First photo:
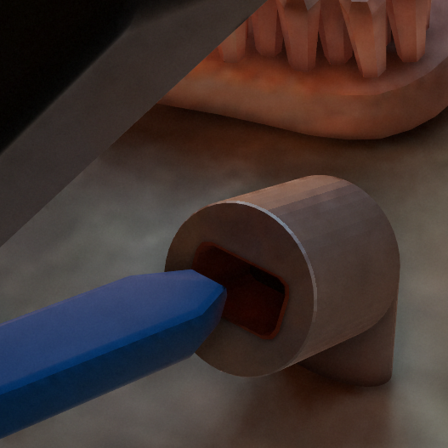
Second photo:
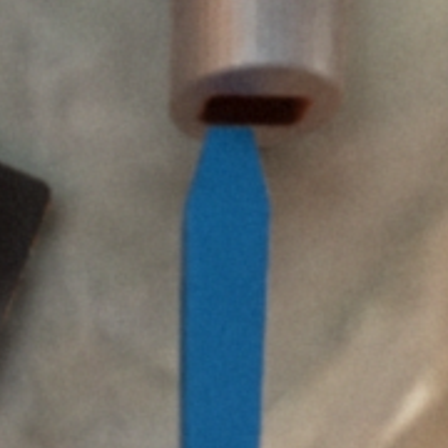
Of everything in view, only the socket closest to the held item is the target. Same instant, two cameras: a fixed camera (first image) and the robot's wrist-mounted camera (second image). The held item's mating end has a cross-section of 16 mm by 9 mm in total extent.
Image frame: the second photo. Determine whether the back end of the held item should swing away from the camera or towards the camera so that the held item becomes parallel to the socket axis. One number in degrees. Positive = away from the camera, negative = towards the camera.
-1

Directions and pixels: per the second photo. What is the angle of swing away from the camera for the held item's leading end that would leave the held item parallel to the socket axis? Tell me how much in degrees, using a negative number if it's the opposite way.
1

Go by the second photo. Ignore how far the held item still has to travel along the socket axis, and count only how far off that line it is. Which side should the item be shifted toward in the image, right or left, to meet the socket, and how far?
Right, 4.6 mm

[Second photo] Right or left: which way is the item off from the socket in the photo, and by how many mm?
Left, 4.6 mm

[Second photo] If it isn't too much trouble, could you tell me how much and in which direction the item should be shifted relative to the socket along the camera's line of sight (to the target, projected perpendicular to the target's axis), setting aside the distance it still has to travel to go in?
2.1 mm toward the camera

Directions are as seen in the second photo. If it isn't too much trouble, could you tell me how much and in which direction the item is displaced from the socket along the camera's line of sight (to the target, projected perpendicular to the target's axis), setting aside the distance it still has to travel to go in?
2.1 mm away from the camera

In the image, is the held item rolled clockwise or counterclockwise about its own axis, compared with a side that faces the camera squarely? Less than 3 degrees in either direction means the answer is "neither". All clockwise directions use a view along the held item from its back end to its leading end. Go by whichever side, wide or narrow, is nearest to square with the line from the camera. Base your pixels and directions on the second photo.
clockwise

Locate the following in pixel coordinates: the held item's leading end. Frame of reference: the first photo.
(204, 298)

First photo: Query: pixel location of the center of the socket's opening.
(237, 290)

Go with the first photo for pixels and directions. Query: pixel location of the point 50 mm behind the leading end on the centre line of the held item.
(12, 375)

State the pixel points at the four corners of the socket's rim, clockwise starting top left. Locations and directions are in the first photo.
(202, 240), (288, 283), (271, 341), (187, 296)

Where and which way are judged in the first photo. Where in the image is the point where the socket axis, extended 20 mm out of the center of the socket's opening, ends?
(168, 315)

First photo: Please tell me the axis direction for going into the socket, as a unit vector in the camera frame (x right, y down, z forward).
[0.53, -0.16, 0.83]

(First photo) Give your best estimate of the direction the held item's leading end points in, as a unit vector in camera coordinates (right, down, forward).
[0.53, -0.18, 0.83]

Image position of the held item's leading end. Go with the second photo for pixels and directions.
(227, 133)

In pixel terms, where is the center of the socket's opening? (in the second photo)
(254, 110)

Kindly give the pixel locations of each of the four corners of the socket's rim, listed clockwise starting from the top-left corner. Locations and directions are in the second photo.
(208, 94), (311, 97), (296, 125), (199, 123)

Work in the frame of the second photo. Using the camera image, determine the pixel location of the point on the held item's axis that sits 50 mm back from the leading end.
(220, 424)

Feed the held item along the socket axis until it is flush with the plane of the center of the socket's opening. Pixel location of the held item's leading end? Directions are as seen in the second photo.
(227, 117)

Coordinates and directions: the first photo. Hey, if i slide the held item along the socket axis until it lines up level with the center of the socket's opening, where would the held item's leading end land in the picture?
(212, 295)
